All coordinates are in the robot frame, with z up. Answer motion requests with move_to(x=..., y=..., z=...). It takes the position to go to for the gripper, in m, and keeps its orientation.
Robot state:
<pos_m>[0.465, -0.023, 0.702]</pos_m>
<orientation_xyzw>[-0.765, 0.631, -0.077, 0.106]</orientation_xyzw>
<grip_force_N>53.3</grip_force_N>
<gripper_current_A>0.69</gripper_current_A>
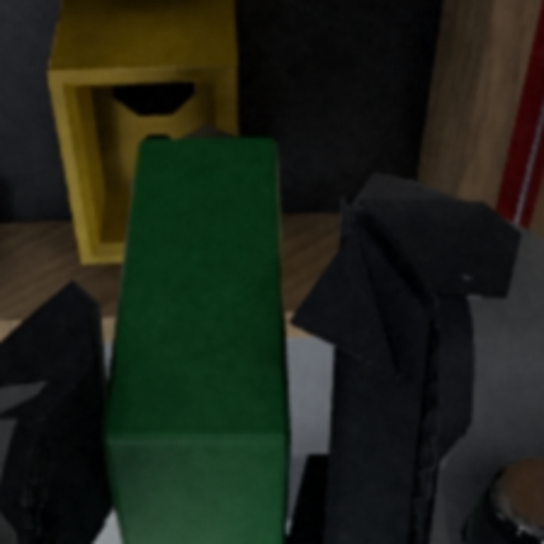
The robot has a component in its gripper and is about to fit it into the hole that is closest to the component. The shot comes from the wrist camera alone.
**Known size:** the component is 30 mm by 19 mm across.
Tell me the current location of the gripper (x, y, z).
[0.465, -0.023, 0.702]
